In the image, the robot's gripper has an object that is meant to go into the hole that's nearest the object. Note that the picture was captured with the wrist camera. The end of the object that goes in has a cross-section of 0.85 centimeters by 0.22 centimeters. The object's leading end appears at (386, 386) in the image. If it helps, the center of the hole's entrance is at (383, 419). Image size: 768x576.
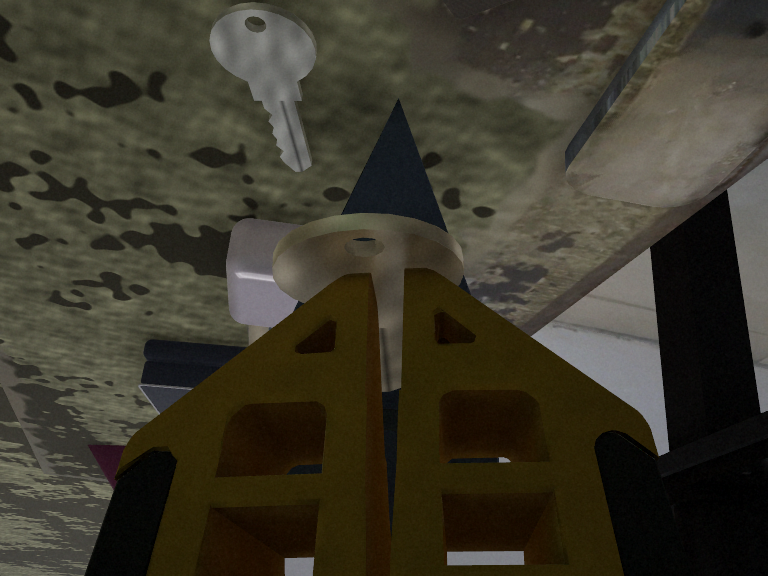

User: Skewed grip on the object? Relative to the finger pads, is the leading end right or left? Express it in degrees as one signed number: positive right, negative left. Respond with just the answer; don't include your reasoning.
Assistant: -1

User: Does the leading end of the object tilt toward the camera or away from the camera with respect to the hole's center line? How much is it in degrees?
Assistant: Away, 3°

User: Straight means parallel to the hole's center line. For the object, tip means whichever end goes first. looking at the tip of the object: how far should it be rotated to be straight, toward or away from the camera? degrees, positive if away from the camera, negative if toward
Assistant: -3°

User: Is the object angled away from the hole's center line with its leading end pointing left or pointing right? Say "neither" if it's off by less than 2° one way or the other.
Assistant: Right

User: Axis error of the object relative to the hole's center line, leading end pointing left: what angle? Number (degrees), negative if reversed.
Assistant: -6

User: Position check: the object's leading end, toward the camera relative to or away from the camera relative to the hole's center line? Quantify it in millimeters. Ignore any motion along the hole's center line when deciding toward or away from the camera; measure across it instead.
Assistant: Away, 0.6 mm

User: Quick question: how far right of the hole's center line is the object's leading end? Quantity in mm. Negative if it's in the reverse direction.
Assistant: -0.8

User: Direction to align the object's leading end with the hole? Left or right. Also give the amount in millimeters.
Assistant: Right, 0.8 mm
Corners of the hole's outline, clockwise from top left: (358, 408), (408, 411), (407, 430), (357, 427)
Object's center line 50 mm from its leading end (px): (368, 265)
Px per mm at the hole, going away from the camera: 4.7
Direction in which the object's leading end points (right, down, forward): [0.05, 0.43, 0.90]
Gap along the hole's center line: 18.3 mm
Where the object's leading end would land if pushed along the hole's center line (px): (380, 415)
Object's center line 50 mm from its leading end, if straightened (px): (412, 257)
